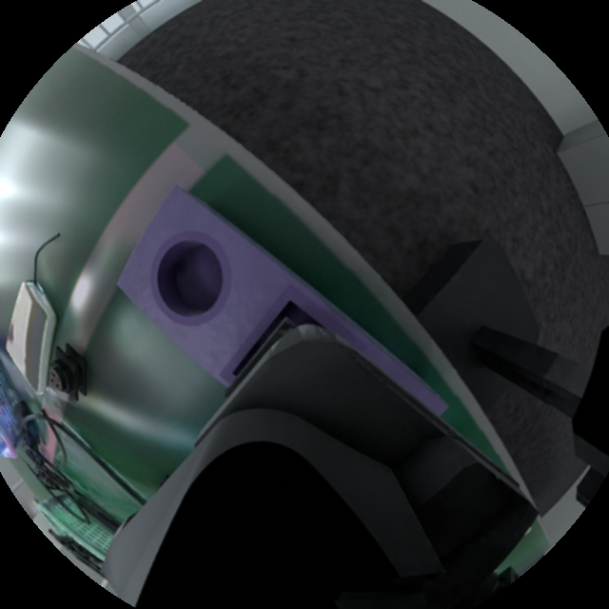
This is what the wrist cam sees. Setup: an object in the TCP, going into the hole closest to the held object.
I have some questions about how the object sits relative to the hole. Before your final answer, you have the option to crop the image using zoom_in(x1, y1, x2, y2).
zoom_in(160, 270, 370, 480)
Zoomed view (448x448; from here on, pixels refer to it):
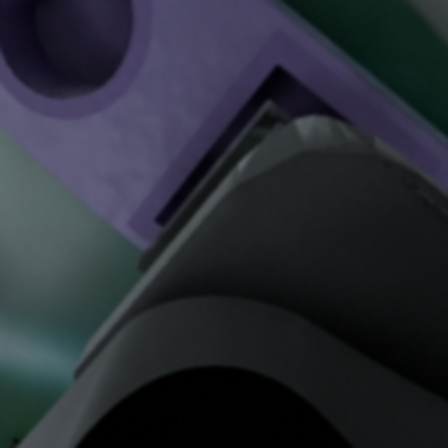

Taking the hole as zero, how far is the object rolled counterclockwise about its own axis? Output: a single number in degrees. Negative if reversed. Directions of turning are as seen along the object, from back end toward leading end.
-1

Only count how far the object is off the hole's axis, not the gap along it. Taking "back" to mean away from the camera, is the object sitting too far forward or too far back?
too far back

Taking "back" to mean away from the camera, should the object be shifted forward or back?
forward

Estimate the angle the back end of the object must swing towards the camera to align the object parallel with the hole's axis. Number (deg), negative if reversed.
3

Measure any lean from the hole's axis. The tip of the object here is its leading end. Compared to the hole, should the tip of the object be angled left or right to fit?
Right.

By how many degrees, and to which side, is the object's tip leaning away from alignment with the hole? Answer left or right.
14 degrees, left

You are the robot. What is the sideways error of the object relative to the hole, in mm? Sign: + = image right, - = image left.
-1.3 mm

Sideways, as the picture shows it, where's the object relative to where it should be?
Too far left
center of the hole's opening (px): (278, 199)
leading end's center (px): (266, 229)
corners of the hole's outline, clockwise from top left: (277, 63), (411, 170), (279, 311), (153, 220)
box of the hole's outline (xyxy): [153, 63, 411, 311]
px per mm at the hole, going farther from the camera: 3.6
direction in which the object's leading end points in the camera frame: [-0.21, -0.24, 0.95]
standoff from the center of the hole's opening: 8.0 mm
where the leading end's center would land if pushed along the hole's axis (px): (269, 216)
